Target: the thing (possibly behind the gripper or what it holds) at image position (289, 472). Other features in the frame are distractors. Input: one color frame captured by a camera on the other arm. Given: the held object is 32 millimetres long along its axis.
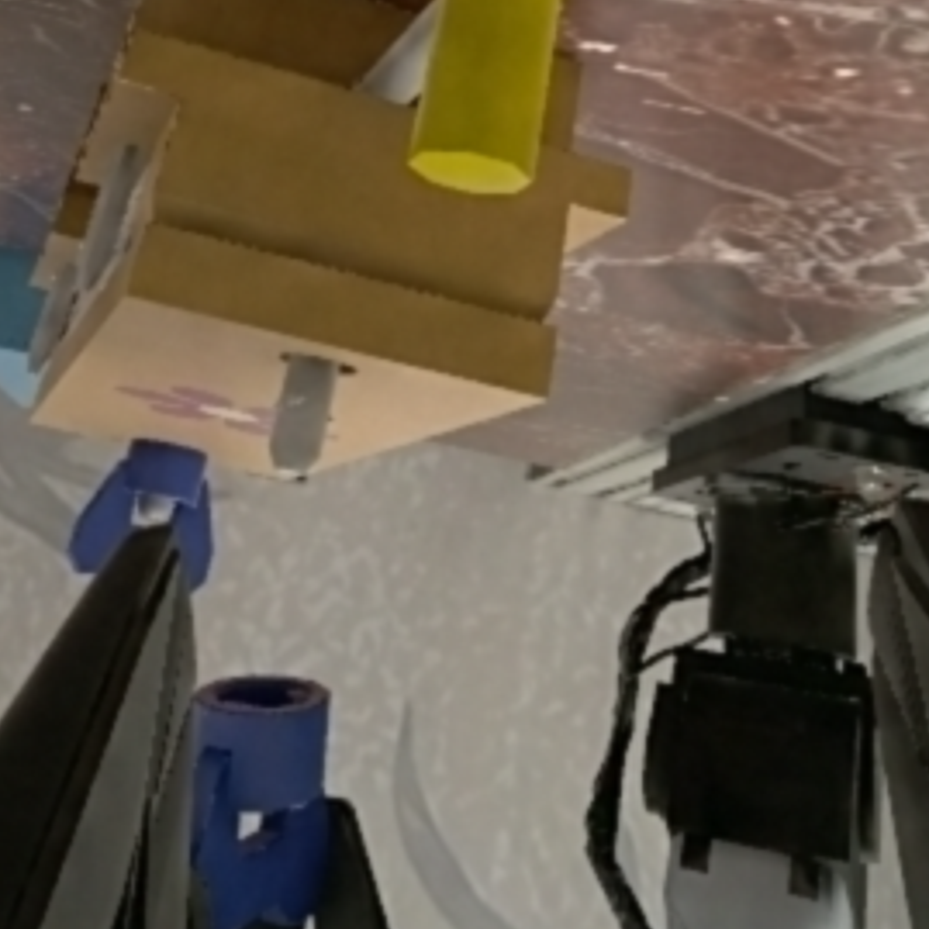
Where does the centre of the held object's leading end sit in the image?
[263, 691]
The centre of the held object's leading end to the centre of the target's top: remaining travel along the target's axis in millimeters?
29.8 mm
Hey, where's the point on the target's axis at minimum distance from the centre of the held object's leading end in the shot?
[241, 687]
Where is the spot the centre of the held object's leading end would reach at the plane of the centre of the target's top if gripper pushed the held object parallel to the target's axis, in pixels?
[310, 475]
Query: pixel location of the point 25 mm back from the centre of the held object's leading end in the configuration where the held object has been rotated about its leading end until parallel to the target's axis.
[217, 903]
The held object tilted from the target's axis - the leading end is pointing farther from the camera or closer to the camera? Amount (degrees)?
closer, 13°
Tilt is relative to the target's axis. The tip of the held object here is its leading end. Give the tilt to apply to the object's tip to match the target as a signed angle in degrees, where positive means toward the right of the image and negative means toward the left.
+8°
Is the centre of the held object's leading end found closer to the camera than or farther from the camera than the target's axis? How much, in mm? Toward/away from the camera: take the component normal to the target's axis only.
Unclear from this view: somewhere between 7.0 mm closer and 14.0 mm farther. A closer look or another angle would help.
